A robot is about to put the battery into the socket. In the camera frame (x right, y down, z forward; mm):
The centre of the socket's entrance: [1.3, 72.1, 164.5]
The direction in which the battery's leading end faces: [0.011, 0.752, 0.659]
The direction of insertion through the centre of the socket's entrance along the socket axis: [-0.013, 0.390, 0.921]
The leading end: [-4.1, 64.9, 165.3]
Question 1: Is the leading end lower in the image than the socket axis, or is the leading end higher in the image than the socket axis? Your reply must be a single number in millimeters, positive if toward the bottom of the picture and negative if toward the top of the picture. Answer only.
-7.0

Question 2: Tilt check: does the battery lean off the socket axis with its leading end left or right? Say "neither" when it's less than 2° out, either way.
neither

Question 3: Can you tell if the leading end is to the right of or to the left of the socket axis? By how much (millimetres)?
5.5 mm left

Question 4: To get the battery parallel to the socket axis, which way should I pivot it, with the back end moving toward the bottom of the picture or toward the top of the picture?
Down
